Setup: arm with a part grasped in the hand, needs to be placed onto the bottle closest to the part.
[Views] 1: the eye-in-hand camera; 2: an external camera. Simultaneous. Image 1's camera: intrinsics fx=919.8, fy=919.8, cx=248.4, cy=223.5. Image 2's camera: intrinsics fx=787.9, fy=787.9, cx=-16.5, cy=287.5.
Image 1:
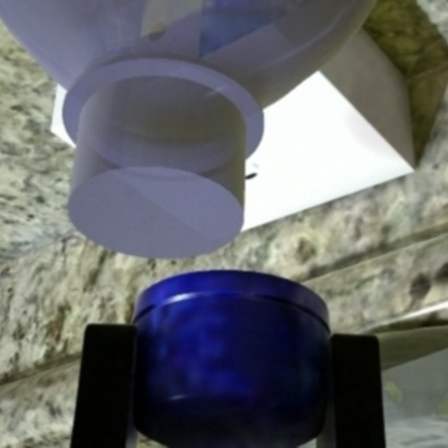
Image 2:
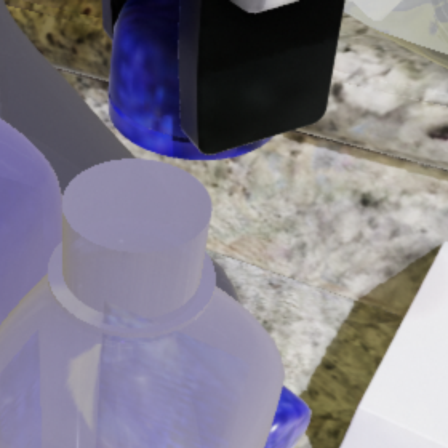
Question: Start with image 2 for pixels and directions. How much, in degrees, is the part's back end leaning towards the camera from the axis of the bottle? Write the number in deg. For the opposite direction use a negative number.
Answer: 0.7
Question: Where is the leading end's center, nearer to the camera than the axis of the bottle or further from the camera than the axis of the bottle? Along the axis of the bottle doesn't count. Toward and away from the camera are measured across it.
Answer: further
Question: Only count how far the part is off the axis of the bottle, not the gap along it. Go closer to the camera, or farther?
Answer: Closer.
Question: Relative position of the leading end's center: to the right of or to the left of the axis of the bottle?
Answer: right
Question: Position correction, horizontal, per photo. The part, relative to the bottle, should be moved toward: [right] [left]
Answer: Left
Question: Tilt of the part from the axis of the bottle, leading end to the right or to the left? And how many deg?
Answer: left, 0.6 deg
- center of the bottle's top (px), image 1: [156, 217]
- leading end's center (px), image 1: [231, 314]
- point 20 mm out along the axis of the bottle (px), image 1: [146, 342]
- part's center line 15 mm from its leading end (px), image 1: [228, 406]
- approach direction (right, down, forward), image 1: [0.01, -0.86, 0.51]
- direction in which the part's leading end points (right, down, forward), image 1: [0.03, -0.86, 0.51]
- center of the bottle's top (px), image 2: [135, 202]
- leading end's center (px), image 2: [193, 109]
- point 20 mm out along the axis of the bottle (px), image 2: [144, 102]
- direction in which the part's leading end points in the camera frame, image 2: [0.06, 0.70, 0.71]
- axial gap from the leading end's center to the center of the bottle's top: 8.2 mm
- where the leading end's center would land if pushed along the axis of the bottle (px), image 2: [188, 147]
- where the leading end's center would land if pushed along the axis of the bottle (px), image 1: [233, 268]
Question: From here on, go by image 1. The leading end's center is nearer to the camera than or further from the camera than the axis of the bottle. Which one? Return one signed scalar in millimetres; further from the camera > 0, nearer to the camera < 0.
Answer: 15.1
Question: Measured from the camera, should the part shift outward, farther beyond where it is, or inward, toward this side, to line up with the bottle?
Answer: Inward
